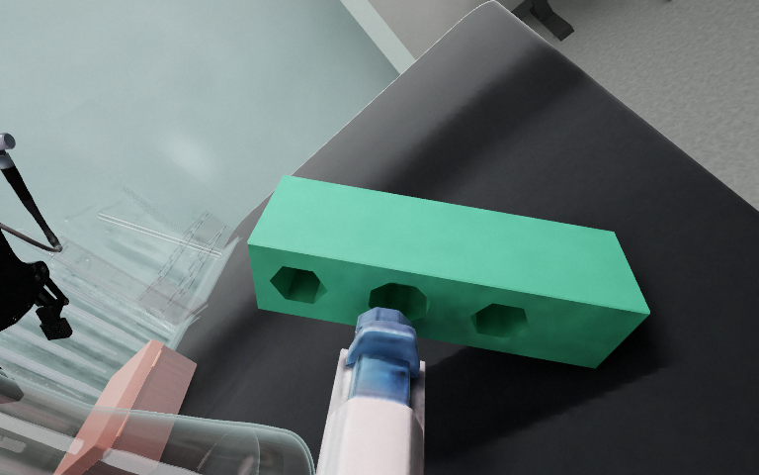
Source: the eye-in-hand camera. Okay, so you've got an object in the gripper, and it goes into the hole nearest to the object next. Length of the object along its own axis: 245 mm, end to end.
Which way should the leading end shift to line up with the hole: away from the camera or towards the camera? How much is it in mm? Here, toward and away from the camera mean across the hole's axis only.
6 mm towards
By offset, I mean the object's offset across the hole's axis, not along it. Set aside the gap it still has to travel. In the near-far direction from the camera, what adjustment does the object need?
Move it nearer the camera.
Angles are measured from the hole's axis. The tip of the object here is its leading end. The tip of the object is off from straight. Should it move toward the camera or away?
toward
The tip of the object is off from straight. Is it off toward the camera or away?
away
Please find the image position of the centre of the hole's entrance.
[398, 303]
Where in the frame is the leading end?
[384, 325]
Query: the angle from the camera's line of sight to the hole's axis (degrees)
52
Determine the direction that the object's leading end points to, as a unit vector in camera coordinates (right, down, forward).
[0.09, -0.59, 0.80]
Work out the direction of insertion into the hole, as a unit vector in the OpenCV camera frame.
[0.13, -0.67, 0.73]
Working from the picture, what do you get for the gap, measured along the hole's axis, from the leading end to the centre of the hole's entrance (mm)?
5
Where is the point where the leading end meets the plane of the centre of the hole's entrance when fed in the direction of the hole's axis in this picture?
[385, 314]
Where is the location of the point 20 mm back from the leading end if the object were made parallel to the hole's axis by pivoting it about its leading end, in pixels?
[375, 385]
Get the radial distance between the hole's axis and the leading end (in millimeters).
7
